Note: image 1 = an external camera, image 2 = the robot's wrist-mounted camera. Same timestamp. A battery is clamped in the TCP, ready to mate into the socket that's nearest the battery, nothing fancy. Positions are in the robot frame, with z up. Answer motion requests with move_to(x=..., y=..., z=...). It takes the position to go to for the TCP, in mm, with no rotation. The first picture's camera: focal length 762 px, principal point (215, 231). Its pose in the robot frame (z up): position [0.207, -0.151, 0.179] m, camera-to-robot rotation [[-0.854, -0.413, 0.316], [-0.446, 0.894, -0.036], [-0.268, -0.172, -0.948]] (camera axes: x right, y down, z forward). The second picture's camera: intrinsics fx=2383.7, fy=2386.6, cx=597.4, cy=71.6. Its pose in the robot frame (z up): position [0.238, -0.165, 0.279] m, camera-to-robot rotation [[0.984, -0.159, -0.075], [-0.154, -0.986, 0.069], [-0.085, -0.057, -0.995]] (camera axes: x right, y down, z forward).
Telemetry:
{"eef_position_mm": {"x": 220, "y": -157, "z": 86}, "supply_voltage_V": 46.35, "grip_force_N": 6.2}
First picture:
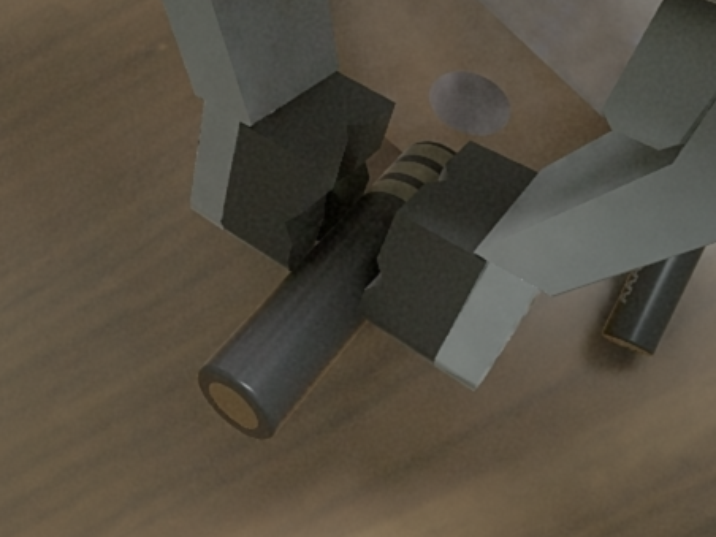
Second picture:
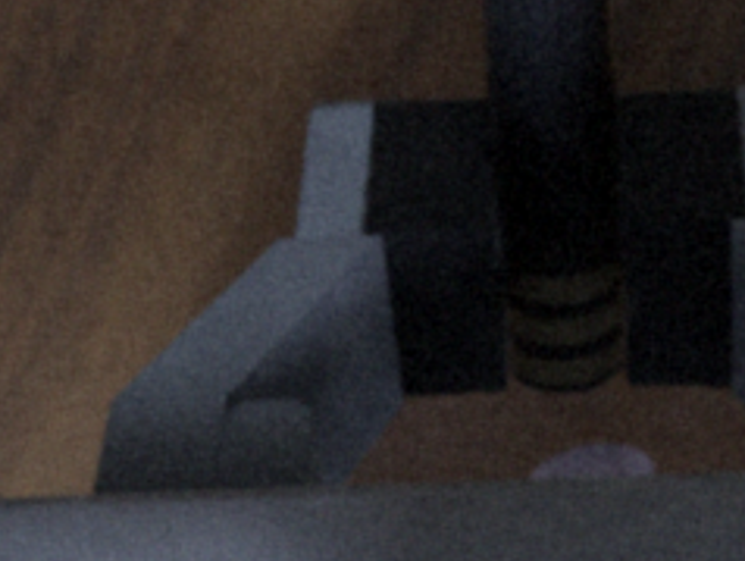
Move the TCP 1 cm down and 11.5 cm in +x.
move_to(x=335, y=-157, z=76)

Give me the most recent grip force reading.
6.2 N

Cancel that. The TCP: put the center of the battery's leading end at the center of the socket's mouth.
move_to(x=220, y=-166, z=86)
